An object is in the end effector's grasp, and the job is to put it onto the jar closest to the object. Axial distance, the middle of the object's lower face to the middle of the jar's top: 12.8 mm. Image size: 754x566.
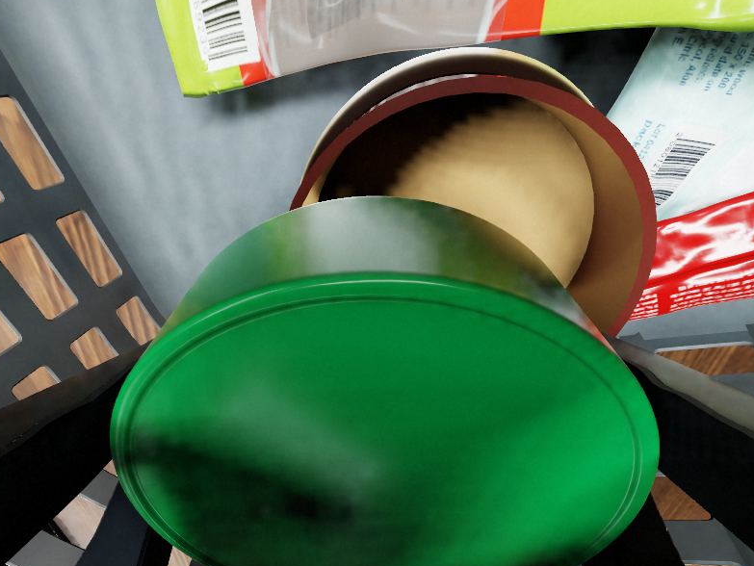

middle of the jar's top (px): (446, 289)
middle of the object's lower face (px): (366, 396)
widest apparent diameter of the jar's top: 385 px
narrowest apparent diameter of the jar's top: 330 px
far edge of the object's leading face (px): (370, 505)
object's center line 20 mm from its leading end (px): (366, 502)
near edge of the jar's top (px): (469, 74)
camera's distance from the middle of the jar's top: 6.9 cm
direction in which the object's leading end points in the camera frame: [0.07, -0.60, 0.79]
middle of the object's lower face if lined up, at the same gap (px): (452, 330)
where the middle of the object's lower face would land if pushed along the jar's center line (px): (373, 353)
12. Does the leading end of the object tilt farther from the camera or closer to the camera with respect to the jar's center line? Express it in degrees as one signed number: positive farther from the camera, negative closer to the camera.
-1
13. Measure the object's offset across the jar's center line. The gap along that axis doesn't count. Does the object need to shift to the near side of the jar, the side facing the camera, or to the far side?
near
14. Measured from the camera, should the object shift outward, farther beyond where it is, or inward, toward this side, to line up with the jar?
Inward
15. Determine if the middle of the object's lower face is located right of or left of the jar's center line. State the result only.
left
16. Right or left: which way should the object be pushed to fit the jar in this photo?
It should be pushed to the right.
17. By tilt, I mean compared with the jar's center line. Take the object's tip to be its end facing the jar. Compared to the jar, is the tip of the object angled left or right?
Left.
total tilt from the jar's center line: 6 deg
